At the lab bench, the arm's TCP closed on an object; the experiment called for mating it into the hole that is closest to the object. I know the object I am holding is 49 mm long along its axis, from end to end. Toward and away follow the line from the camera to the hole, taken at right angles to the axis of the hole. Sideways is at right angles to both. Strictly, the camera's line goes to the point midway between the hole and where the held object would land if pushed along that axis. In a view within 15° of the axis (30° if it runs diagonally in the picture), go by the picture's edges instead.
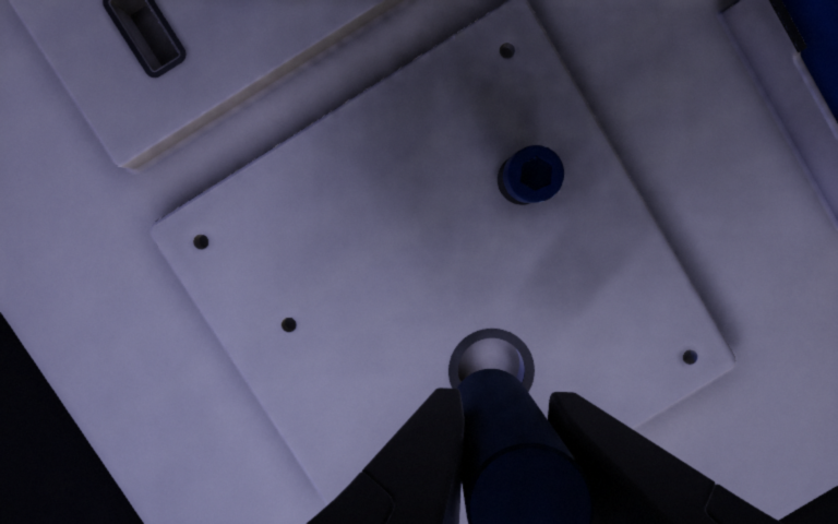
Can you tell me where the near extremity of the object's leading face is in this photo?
[474, 371]
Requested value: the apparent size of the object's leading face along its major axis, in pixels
79
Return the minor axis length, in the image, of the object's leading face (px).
78
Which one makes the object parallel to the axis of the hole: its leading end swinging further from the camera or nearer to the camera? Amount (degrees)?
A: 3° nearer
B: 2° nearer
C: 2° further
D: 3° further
A
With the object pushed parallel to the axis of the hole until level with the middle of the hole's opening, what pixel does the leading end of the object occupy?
[474, 368]
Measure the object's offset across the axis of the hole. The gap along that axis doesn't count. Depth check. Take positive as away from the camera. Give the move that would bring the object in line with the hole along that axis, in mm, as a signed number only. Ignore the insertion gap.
+2.5
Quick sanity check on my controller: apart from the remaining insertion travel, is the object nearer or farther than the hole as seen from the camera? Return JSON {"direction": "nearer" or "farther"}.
{"direction": "nearer"}
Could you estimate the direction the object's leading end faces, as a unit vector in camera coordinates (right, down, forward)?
[0.01, -0.02, 1.00]
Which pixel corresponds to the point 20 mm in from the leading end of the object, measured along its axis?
[502, 437]
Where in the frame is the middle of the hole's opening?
[491, 371]
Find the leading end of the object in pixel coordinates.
[490, 407]
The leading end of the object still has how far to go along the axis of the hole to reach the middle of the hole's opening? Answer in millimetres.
32.4 mm
